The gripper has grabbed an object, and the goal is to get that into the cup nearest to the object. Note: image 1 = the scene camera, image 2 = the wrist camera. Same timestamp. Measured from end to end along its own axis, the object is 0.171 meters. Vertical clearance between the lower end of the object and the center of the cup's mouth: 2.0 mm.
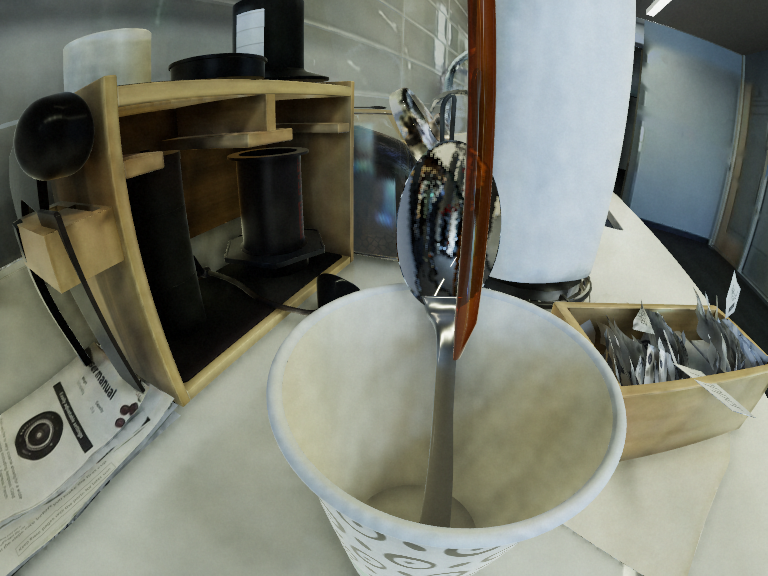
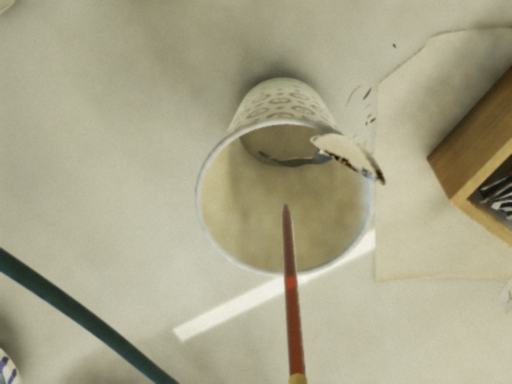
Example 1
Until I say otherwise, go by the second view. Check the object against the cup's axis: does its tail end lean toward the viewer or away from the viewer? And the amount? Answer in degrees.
Toward, 4 degrees
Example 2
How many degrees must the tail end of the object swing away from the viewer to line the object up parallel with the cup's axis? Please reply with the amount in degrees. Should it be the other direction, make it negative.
4
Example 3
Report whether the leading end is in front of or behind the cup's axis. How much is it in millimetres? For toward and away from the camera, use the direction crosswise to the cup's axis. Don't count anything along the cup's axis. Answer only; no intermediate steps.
In front, 0.1 mm
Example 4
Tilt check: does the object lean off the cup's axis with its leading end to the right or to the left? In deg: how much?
Left, 1 degree
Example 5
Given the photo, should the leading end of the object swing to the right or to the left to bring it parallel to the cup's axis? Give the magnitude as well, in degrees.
Right, 1 degree
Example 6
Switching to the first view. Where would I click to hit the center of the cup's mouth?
(455, 365)
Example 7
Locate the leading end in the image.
(457, 358)
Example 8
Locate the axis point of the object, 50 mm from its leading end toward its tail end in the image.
(475, 135)
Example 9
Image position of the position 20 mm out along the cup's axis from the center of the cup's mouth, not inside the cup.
(469, 292)
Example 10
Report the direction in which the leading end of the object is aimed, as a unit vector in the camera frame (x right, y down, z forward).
[0.00, 0.91, 0.42]
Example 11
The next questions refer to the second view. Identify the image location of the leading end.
(285, 205)
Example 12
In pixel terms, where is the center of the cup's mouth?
(285, 203)
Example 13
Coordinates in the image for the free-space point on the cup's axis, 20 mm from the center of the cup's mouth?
(285, 224)
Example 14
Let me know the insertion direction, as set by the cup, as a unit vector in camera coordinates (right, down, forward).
[0.03, -0.46, 0.89]
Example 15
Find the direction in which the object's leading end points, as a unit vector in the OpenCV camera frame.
[0.02, -0.39, 0.92]
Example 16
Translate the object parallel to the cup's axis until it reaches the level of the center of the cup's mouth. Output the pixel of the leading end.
(285, 203)
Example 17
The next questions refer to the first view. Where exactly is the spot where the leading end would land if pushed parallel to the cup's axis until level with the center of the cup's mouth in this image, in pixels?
(456, 364)
